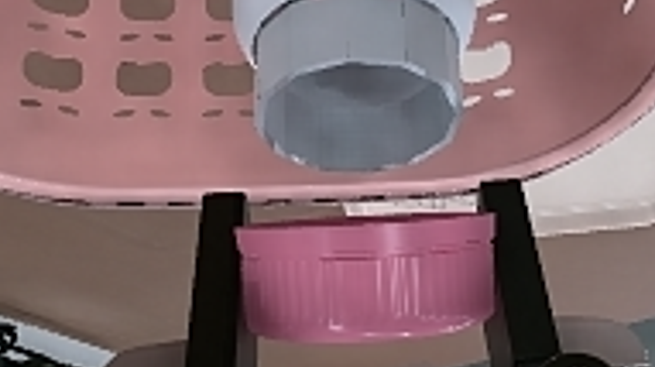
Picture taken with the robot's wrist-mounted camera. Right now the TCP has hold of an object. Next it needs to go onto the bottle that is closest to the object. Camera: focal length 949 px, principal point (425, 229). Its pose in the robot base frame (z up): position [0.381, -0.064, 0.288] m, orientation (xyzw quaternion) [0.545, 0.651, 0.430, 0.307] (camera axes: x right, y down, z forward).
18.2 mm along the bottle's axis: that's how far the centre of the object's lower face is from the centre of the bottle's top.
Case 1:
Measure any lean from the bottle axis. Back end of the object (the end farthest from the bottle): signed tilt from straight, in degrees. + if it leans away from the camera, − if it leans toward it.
29°
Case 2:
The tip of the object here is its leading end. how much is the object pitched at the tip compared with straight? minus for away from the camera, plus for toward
+29°
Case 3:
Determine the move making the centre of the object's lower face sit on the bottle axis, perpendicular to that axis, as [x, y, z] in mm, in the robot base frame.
[0.2, -0.2, 0.0]
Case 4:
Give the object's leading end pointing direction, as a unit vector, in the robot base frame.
[-0.48, -0.10, -0.87]
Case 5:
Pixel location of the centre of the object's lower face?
(365, 219)
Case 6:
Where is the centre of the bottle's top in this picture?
(359, 121)
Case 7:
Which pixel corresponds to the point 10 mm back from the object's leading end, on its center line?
(369, 283)
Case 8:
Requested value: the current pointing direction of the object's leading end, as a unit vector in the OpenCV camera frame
[-0.05, -1.00, -0.05]
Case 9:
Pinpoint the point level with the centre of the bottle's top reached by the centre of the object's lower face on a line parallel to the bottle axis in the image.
(361, 120)
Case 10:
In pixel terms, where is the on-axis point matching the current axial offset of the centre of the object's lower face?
(364, 220)
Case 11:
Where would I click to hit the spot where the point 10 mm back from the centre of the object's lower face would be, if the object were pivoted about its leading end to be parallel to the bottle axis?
(368, 278)
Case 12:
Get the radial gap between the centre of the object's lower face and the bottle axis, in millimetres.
0.3
